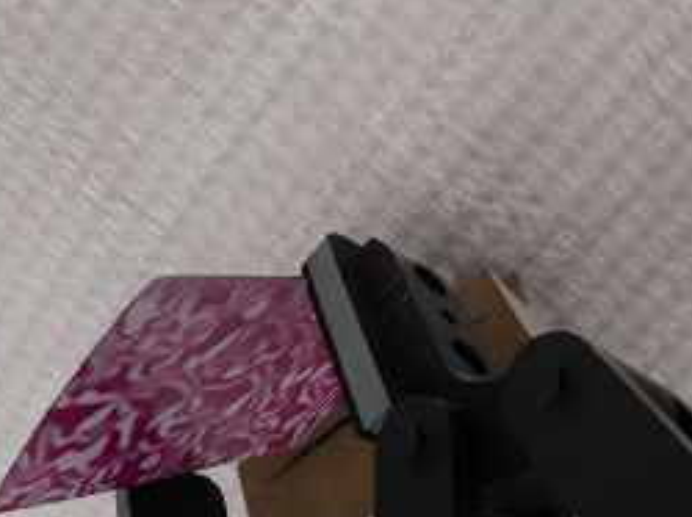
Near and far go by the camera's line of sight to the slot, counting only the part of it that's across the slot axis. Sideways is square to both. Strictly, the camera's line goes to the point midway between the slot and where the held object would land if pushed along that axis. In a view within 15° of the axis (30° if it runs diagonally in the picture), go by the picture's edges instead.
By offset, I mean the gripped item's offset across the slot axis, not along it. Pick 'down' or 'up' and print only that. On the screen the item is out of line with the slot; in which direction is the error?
up
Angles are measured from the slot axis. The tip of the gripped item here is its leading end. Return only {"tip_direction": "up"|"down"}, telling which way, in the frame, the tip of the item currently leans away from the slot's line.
{"tip_direction": "up"}
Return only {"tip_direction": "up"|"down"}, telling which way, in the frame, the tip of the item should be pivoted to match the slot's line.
{"tip_direction": "down"}
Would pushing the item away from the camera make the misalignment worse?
No
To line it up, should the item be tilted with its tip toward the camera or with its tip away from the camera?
Tilt it 21° with its tip toward the camera.
